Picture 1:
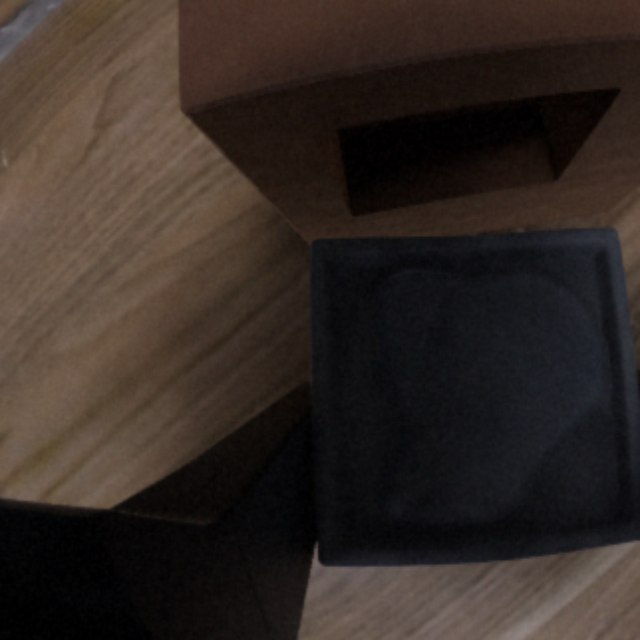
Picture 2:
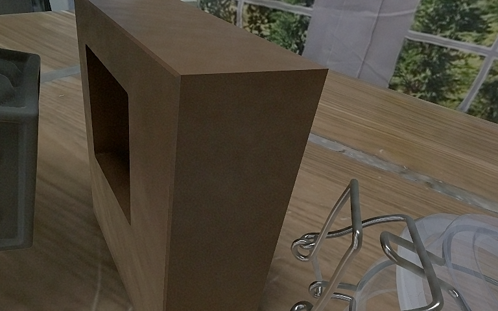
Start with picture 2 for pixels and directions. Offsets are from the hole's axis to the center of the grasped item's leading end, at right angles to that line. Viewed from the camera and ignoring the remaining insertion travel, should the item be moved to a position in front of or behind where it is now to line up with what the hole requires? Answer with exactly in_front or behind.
in_front
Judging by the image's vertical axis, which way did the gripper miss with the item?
Down
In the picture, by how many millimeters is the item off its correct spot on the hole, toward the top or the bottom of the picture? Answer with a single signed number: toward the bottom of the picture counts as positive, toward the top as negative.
+1.7 mm
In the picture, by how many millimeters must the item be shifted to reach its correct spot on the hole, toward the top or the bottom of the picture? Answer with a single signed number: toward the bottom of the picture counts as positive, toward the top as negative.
-1.7 mm
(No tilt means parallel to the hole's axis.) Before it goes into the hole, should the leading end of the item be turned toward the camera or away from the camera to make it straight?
away
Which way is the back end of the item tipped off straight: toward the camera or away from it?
The back end is tipped away from the camera.
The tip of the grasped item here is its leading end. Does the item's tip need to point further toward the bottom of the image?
No
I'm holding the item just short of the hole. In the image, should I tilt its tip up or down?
Up
